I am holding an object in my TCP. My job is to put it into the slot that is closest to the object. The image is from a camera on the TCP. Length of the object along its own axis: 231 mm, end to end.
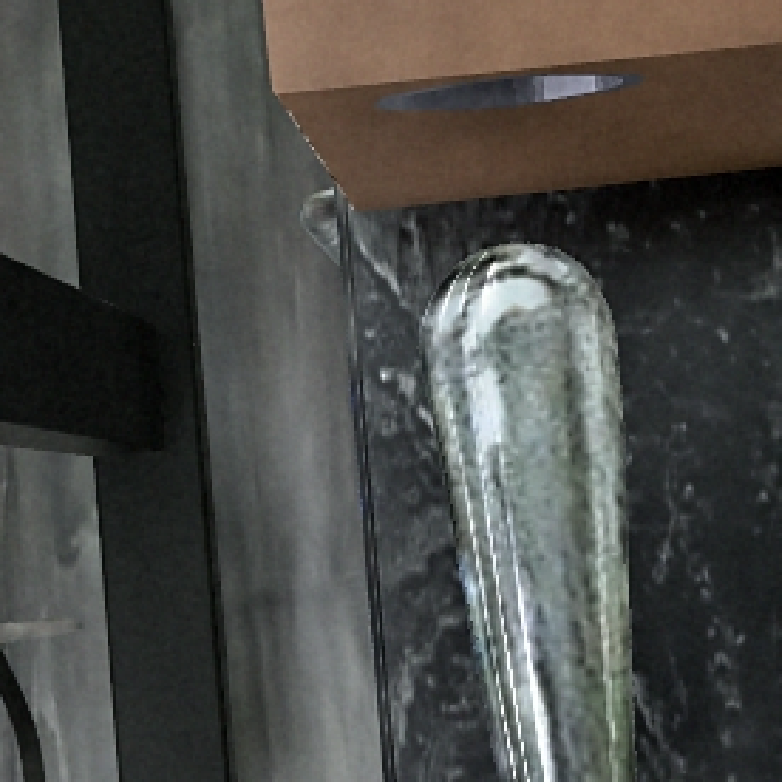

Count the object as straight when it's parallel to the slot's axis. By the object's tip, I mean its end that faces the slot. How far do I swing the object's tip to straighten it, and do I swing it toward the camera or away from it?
15°, toward the camera

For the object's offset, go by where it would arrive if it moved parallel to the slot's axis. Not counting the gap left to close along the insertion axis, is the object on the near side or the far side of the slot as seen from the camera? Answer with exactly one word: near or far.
near

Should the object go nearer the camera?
No

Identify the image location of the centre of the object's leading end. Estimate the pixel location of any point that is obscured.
(511, 246)

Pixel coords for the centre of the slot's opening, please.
(510, 92)

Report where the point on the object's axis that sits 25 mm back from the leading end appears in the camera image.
(531, 450)

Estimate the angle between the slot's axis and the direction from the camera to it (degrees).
75

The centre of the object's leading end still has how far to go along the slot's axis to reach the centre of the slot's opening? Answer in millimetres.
20.4 mm

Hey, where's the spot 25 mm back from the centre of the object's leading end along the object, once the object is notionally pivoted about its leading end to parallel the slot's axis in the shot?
(535, 459)

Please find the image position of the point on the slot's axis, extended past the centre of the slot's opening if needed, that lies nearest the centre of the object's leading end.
(529, 255)

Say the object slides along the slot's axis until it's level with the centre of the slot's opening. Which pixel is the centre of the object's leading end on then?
(491, 76)
